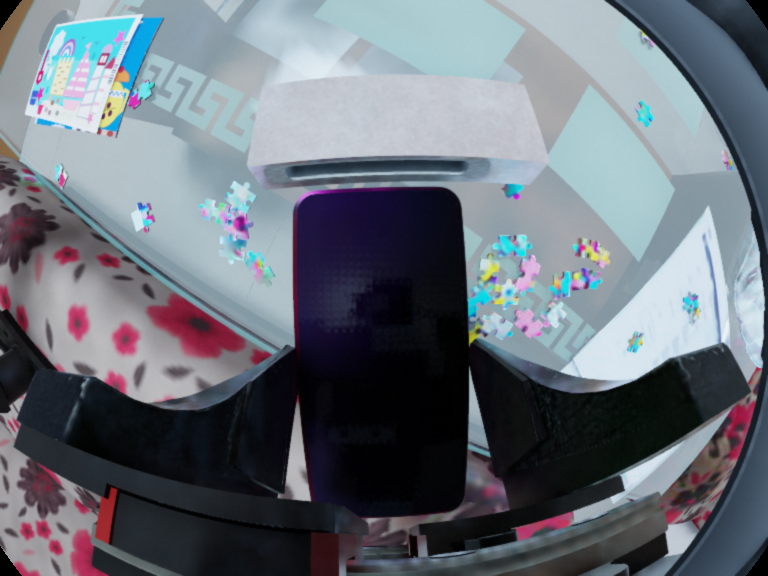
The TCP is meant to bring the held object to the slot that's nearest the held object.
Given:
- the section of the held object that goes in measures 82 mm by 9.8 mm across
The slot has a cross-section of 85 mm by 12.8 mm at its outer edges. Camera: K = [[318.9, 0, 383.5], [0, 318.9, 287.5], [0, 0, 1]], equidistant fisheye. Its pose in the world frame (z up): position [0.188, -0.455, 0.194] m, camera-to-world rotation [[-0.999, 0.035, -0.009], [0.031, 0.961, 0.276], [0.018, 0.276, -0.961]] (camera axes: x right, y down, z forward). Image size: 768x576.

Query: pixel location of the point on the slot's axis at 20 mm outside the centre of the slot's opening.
(378, 207)

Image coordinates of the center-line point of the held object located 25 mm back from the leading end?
(378, 238)

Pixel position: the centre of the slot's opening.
(377, 168)

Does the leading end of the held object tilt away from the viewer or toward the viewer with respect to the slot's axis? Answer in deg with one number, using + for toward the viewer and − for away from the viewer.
7

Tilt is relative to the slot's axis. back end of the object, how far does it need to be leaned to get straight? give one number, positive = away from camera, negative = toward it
-7°

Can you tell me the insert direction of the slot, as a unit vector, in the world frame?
[0.00, -0.90, -0.44]

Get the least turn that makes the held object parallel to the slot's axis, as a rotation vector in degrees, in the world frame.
[7, 0, 0]

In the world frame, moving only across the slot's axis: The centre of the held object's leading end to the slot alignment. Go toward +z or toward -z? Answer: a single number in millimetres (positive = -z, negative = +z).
-11.4

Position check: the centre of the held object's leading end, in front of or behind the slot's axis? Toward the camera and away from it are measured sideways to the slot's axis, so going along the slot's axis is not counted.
Behind

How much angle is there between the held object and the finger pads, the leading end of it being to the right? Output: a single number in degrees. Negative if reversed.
0

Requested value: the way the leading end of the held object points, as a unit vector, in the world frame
[0.00, -0.95, -0.32]

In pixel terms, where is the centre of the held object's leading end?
(377, 188)
